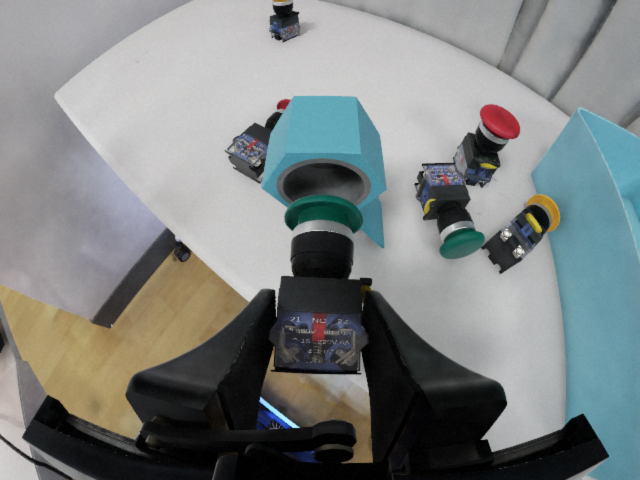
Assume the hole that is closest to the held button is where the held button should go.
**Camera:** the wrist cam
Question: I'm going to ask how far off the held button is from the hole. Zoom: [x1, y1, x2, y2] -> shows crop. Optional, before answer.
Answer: [120, 60, 480, 420]
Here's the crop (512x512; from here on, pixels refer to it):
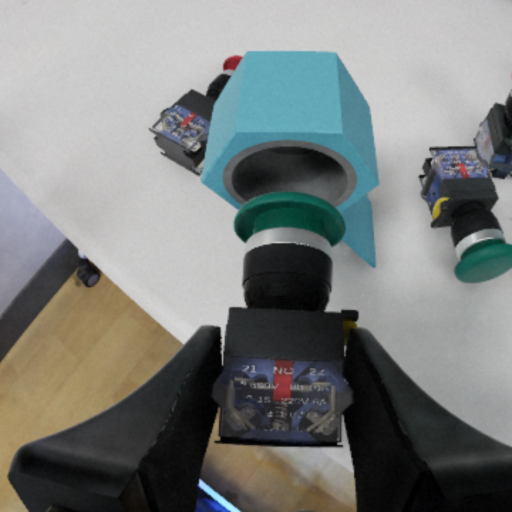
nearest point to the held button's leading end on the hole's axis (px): (288, 221)
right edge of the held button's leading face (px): (339, 218)
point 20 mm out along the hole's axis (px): (288, 230)
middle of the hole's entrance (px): (289, 183)
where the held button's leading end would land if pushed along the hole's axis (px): (290, 178)
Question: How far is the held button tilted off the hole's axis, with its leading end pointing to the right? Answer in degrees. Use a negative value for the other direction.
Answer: 1
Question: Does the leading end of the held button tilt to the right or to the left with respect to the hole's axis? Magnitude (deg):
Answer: right, 1°
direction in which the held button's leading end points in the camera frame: [0.05, -0.90, 0.43]
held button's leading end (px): (289, 216)
